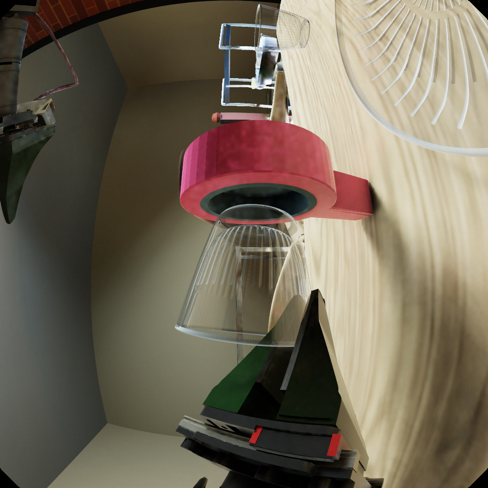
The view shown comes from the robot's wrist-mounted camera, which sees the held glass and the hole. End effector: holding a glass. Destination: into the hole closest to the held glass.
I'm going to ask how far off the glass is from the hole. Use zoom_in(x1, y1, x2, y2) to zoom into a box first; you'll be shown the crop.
zoom_in(150, 170, 370, 390)
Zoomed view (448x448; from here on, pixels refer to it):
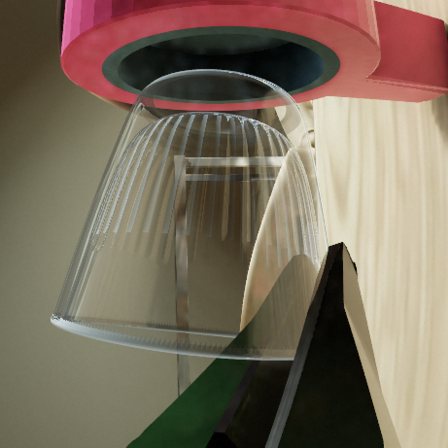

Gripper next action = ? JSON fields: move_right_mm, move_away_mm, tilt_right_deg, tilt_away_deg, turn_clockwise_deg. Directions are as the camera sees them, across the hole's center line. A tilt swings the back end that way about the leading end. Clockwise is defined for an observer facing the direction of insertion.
{"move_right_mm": 0.9, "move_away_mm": -13.1, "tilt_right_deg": 6, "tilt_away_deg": 11, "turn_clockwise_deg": 0}

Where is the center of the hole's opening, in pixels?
[221, 74]

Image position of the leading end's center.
[219, 107]

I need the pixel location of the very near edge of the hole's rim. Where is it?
[220, 33]

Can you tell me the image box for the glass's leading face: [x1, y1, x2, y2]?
[140, 67, 299, 136]

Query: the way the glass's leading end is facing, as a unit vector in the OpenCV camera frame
[0.11, -0.94, 0.33]

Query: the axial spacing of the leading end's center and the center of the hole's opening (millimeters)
7.7

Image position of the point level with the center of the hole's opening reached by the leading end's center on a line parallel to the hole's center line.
[219, 86]

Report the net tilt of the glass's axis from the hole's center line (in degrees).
12.3
